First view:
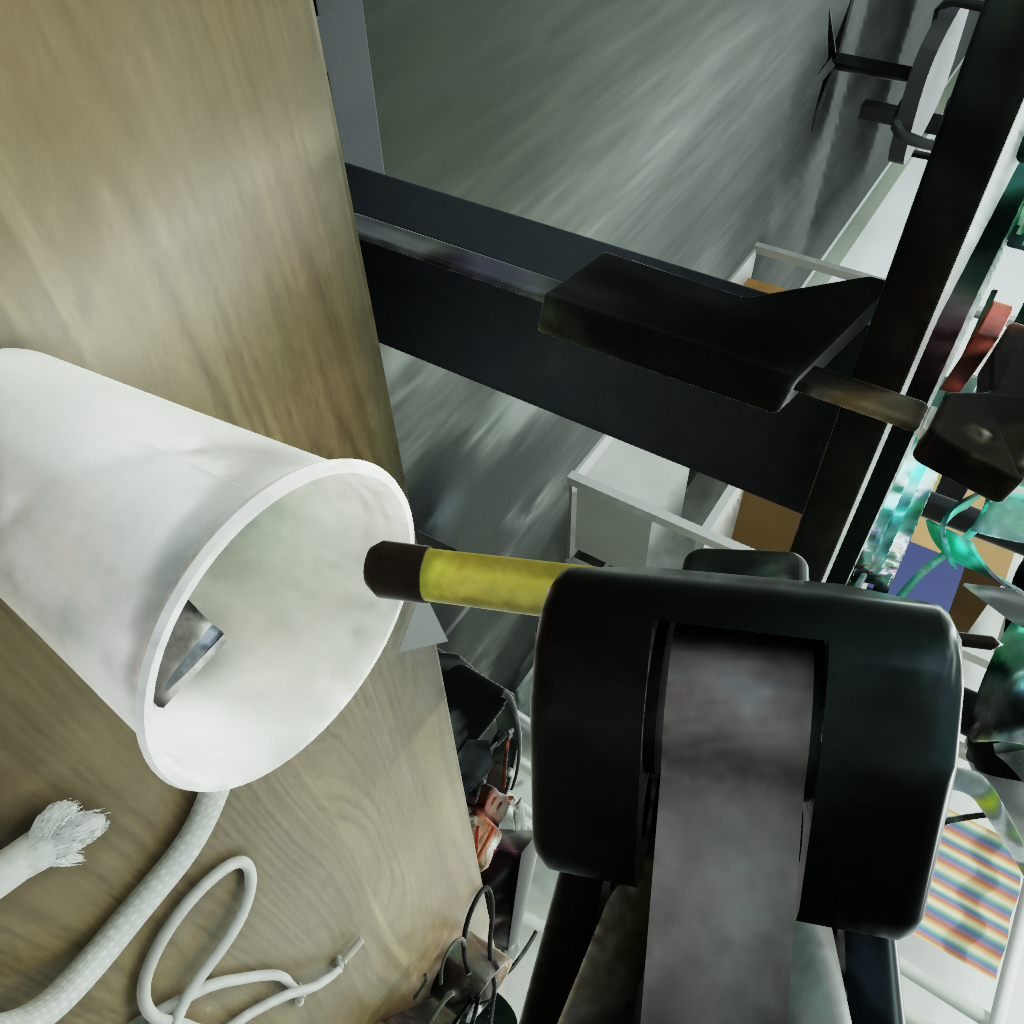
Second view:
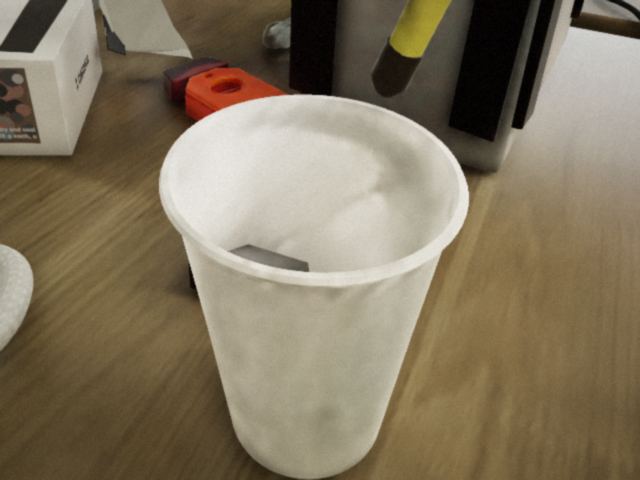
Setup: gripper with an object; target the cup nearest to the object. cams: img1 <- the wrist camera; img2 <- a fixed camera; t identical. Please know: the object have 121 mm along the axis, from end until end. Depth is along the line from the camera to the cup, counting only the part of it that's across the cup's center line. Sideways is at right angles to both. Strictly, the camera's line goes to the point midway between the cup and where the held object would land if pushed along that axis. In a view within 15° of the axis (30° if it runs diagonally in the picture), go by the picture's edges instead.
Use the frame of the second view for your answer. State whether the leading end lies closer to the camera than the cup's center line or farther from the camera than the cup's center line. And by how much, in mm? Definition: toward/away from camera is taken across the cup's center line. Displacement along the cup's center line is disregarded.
19.2 mm farther

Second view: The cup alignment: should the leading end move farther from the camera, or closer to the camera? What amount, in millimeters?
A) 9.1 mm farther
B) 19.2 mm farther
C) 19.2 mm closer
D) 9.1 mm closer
C

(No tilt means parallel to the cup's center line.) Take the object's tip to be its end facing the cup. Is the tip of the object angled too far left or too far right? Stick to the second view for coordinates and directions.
Too far left

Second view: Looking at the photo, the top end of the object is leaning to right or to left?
right

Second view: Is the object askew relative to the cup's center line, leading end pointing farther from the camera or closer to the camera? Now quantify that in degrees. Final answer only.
1° farther
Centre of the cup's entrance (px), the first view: (300, 630)
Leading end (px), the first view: (371, 569)
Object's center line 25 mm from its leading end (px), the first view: (481, 585)
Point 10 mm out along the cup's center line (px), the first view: (332, 650)
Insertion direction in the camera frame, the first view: [-0.84, -0.39, 0.37]
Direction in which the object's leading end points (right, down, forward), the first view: [-0.96, -0.12, 0.25]
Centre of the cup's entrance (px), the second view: (312, 171)
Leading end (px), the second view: (384, 89)
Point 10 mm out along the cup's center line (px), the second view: (314, 140)
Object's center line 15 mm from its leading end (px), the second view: (407, 42)
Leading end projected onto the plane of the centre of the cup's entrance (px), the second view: (378, 142)
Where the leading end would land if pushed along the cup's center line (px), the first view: (309, 536)

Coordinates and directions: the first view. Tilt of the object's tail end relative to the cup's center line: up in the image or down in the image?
Up

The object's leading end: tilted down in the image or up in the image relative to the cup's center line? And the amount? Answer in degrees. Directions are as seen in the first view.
18° down
